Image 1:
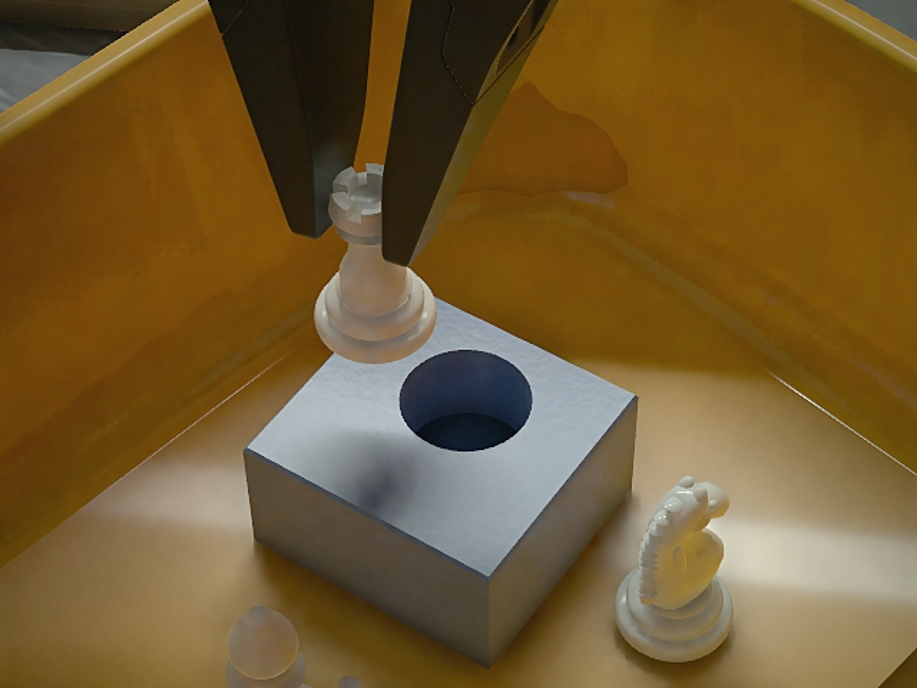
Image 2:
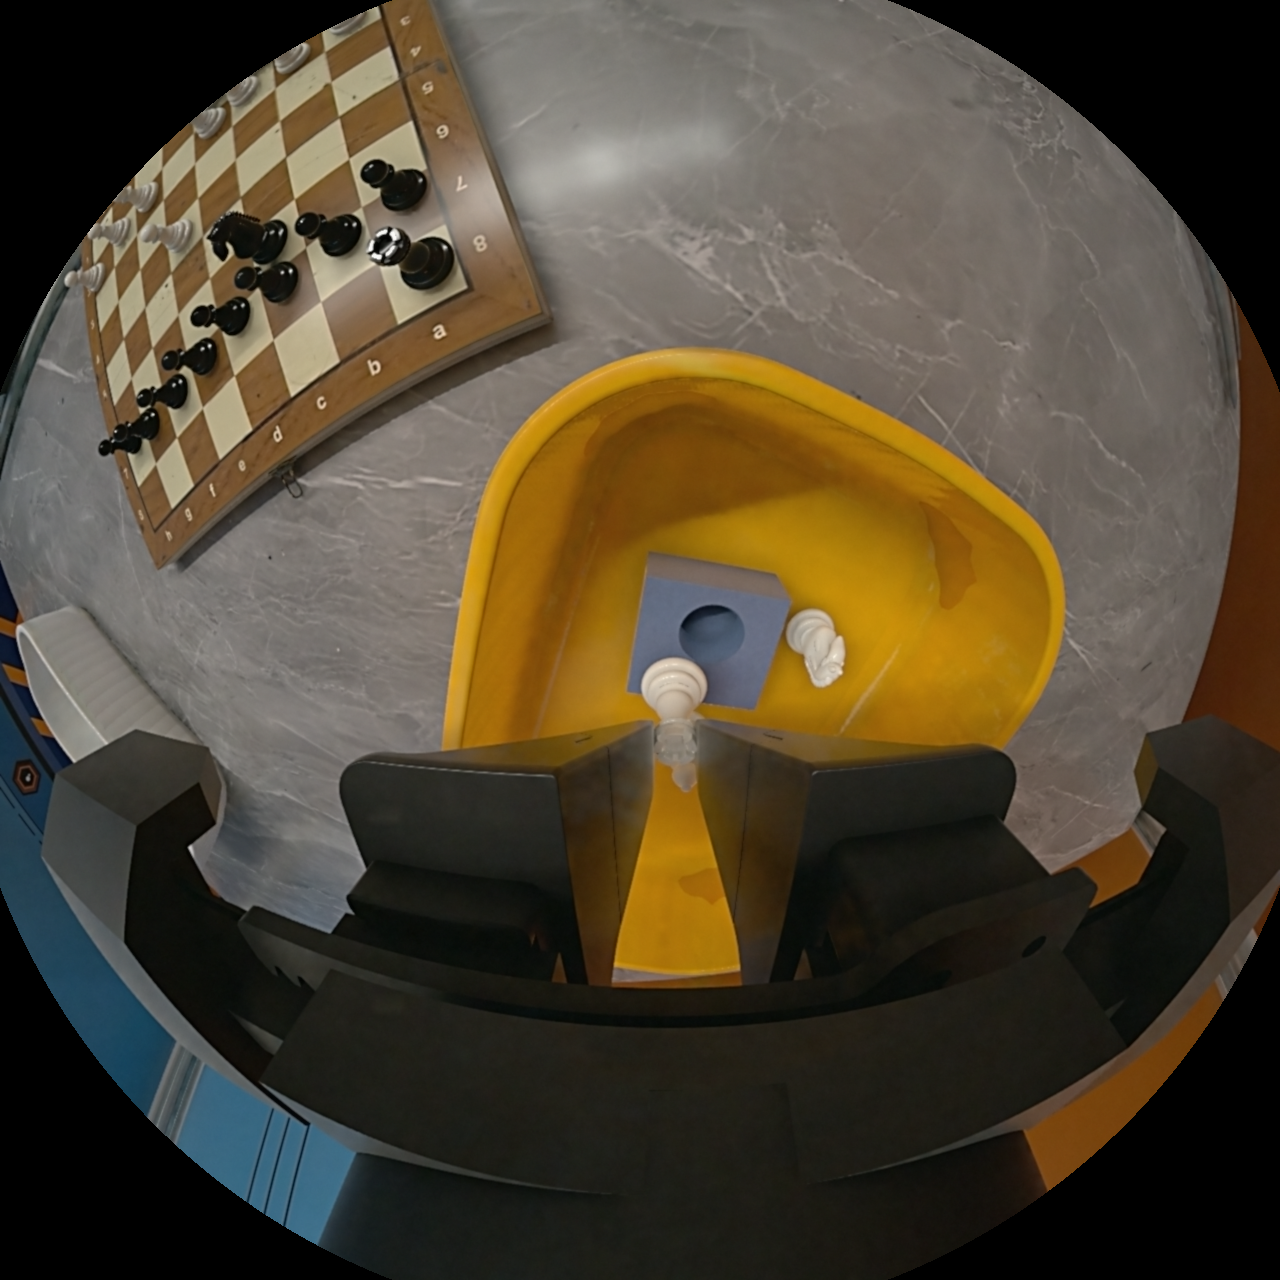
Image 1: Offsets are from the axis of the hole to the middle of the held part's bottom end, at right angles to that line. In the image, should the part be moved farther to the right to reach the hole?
Yes

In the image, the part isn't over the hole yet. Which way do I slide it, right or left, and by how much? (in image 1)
Right, 13.4 mm

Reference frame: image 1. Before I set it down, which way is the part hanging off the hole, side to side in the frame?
Left
